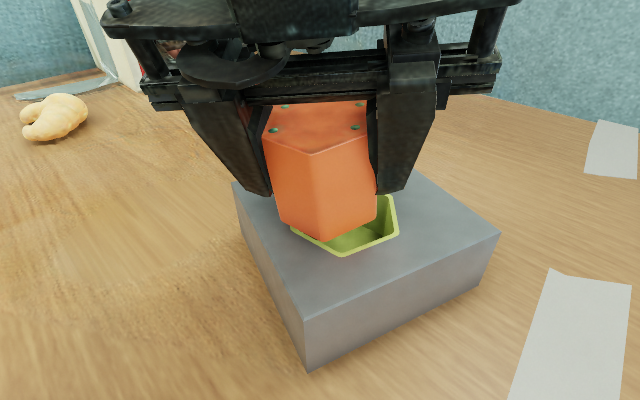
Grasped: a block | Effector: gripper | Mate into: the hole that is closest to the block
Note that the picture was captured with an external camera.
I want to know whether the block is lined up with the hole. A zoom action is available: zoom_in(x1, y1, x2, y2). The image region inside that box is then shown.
zoom_in(240, 70, 500, 330)
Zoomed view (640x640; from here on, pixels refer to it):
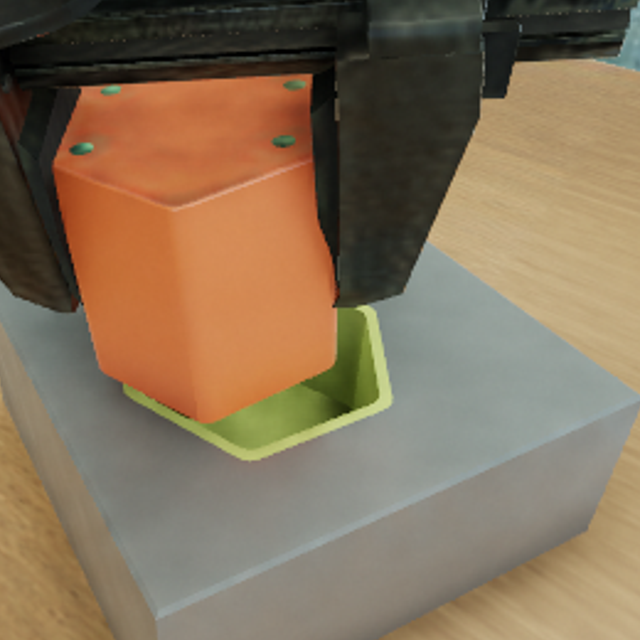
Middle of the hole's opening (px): [253, 350]
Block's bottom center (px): [215, 324]
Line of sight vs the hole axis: 50°
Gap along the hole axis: 4.1 mm
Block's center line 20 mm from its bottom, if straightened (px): [215, 222]
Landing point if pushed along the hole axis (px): [215, 343]

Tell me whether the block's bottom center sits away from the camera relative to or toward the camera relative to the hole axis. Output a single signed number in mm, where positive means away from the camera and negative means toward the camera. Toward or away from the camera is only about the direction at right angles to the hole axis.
+1.8

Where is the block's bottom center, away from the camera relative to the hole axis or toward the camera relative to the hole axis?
Away

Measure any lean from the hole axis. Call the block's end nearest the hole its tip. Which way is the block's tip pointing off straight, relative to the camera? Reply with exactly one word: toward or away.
away

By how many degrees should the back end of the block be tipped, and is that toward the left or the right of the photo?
5°, toward the right.
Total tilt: 7°
